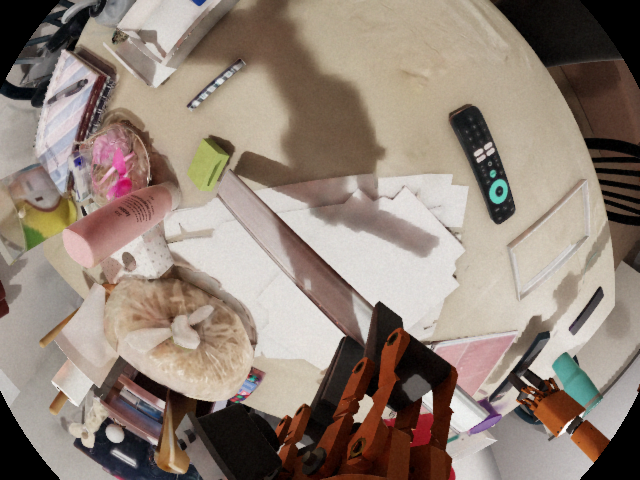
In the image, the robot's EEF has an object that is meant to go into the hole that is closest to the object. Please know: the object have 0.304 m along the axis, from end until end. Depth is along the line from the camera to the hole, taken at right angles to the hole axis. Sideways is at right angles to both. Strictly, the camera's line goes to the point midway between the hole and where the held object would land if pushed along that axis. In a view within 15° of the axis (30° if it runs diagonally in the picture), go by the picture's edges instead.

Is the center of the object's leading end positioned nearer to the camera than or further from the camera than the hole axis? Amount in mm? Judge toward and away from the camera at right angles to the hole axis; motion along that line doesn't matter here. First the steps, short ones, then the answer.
Leading end at [222, 182], hole at [213, 173]
Gap along the axis ≈ 29.1 mm
Pushed straight in, it lands at [209, 168]
Its miss has a component of 6.6 px nearer to the camera
Scale that way ≈ 0.66 px/mm
Offset = 6.6 / 0.66 = 10.0 mm
Answer: 10.0 mm nearer
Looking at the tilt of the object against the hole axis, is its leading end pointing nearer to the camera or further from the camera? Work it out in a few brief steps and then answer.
Leading end at [222, 182]
50 mm back along its center line: [249, 211]
If it were straight, that would be at [250, 212]
The difference has a component of 1.0 px nearer to the camera
At about 0.64 px/mm, that's 1.0 / 0.64 = 1.6 mm
Its rear end leans asin(1.6 / 50) = 2° that way, so its leading end points further from the camera
Answer: Further
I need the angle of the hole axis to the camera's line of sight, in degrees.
43
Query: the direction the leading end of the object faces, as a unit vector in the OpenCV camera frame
[-0.69, -0.64, 0.33]
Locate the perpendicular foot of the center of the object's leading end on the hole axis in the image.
[226, 187]
